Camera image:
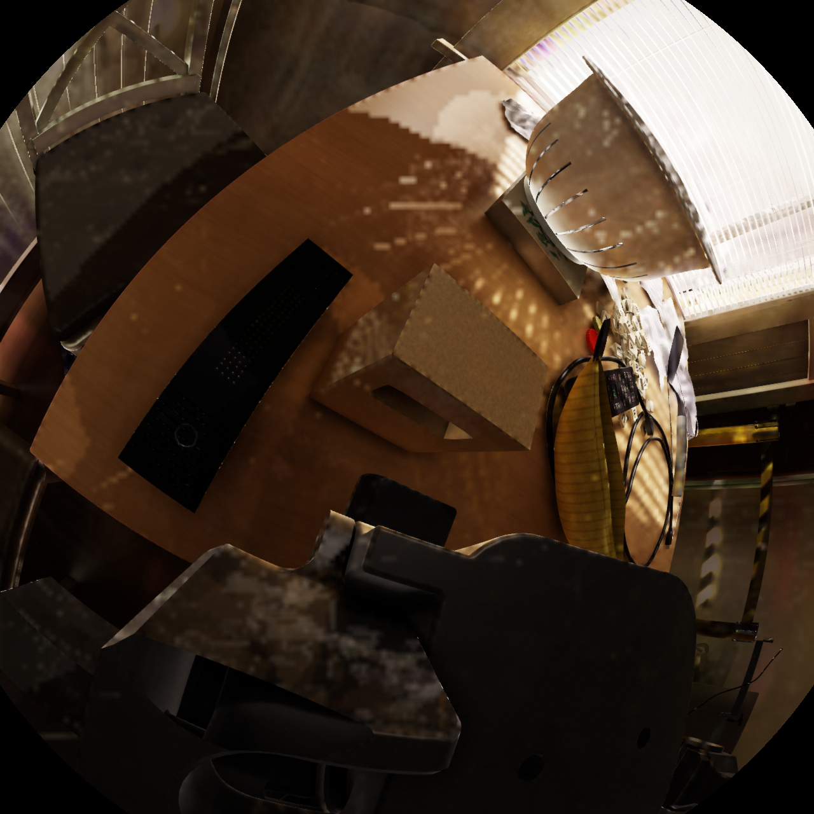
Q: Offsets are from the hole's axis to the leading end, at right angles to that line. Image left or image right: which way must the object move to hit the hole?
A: Image left
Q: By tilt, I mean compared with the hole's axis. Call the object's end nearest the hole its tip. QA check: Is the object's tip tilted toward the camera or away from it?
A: The tip is tilted 2.7° toward the camera.
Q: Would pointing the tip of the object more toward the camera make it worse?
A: Yes
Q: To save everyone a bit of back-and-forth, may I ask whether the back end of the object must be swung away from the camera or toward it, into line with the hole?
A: Toward
